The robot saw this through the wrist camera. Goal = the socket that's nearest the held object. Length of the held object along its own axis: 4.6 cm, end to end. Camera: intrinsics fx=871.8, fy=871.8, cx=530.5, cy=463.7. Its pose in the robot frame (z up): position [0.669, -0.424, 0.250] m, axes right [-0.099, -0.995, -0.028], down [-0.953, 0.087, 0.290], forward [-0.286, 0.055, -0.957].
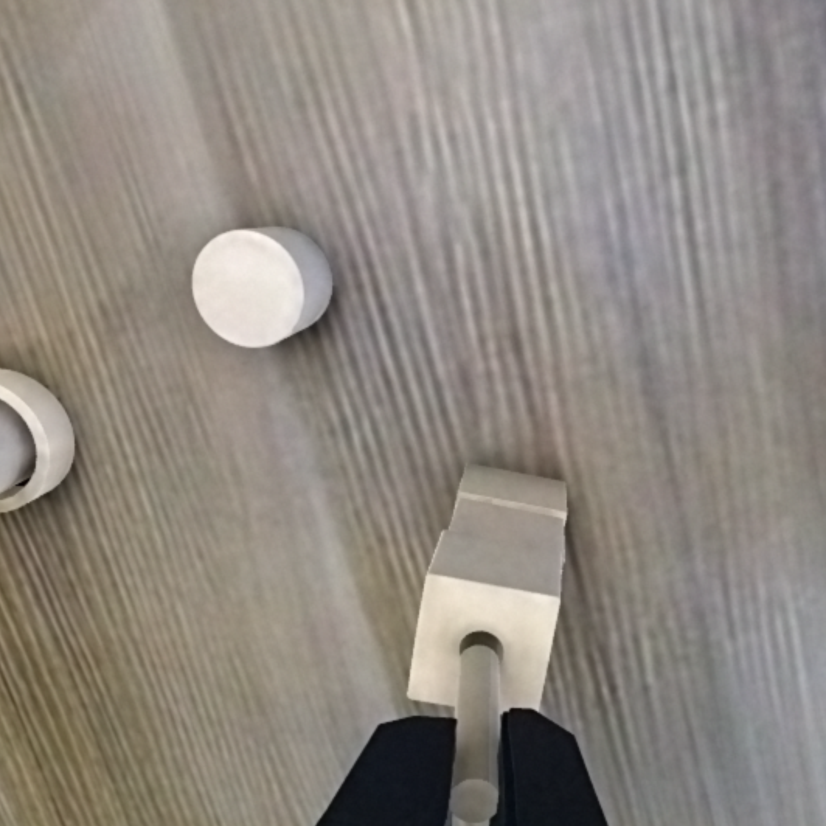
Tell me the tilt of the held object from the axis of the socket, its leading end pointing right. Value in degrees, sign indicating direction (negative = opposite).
-4
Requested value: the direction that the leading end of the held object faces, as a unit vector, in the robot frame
[-0.02, 0.07, -1.00]
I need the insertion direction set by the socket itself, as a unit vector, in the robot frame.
[0.00, 0.00, -1.00]
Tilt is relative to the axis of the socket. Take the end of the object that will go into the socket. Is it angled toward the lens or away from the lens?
Away from the lens
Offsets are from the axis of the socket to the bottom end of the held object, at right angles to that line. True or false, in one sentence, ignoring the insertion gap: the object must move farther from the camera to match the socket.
False, it must not move farther from the camera.
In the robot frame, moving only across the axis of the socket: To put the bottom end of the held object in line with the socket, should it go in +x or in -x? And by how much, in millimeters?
2 mm +x
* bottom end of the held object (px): [478, 662]
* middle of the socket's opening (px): [481, 651]
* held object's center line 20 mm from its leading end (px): [477, 713]
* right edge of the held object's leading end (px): [498, 665]
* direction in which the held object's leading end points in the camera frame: [-0.04, -0.27, 0.96]
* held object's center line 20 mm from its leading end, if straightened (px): [469, 715]
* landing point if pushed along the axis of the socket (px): [479, 659]
